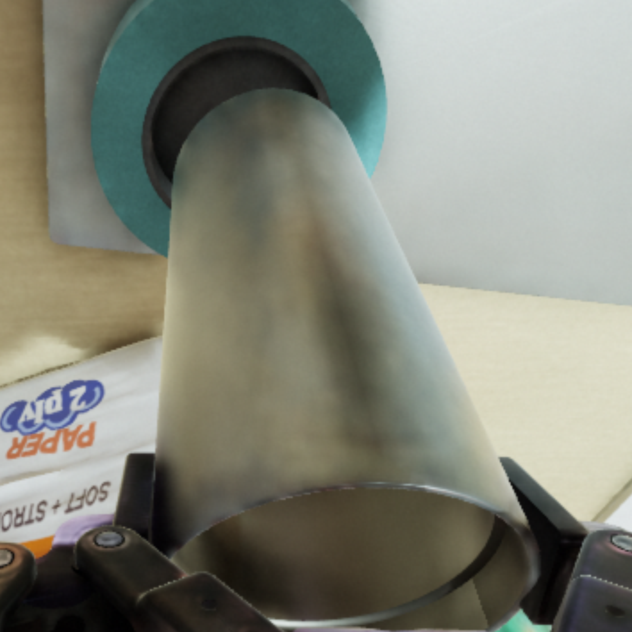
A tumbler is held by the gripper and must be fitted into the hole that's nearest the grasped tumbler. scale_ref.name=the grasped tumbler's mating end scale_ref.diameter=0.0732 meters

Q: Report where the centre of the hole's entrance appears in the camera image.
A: [236, 144]
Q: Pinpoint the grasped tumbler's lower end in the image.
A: [262, 184]
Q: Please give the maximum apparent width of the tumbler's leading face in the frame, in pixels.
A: 188
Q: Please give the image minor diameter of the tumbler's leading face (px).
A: 169
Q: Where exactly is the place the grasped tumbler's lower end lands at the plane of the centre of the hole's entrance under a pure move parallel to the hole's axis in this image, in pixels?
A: [257, 152]
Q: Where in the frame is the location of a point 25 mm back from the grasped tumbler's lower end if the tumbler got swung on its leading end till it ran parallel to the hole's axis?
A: [267, 215]
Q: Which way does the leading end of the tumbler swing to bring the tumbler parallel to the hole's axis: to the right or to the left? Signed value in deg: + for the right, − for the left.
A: 0
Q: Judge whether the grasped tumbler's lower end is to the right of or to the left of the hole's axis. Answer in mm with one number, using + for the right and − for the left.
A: 8.5
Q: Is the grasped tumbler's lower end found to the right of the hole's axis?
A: Yes
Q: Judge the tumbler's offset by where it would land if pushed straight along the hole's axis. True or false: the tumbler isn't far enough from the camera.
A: False
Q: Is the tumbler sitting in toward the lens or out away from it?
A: out
